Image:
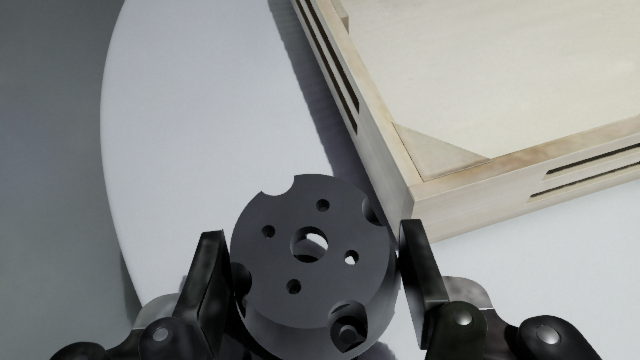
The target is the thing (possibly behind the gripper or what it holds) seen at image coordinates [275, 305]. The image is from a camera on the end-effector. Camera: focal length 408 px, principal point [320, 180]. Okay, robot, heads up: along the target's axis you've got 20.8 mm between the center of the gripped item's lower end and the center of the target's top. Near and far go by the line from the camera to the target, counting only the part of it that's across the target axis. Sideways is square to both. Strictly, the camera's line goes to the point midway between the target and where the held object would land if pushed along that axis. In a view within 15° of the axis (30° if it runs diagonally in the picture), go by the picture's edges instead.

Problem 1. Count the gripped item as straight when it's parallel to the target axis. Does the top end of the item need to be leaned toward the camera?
No

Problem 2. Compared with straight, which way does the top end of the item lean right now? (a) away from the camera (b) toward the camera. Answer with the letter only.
b
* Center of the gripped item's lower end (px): [316, 275]
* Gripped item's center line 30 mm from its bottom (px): [310, 251]
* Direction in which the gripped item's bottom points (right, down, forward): [0.05, 0.46, 0.89]
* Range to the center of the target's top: 17.8 cm
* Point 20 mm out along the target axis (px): [266, 290]
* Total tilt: 6°
